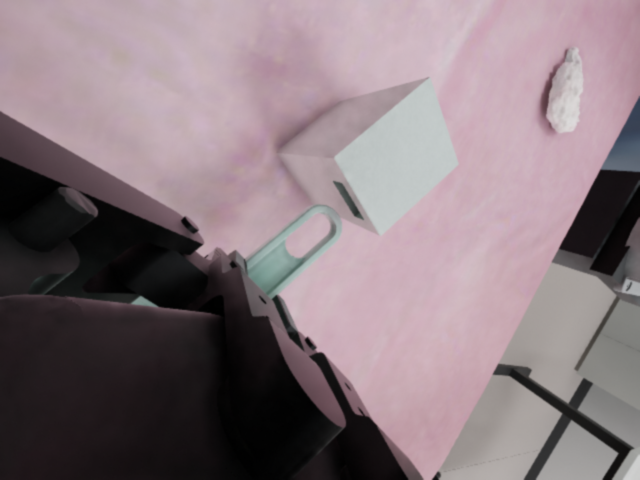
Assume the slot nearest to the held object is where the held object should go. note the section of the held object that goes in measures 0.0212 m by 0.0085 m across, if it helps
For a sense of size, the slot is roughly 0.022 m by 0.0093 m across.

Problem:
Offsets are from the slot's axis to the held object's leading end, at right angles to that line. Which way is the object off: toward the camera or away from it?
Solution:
Away from the camera, 7 mm.
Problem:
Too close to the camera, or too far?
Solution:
Too far.
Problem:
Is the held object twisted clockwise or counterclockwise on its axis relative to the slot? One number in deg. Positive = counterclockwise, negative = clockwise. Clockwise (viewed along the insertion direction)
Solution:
+12
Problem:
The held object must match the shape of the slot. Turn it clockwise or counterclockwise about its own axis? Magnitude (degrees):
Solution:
12° clockwise
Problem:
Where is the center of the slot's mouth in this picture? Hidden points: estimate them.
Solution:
(348,200)
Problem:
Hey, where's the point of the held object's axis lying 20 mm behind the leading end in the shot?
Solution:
(303,240)
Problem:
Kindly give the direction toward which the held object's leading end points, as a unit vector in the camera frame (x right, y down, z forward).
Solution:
[0.75, -0.65, 0.12]
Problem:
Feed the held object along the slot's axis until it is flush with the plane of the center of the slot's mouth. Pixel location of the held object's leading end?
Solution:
(345,203)
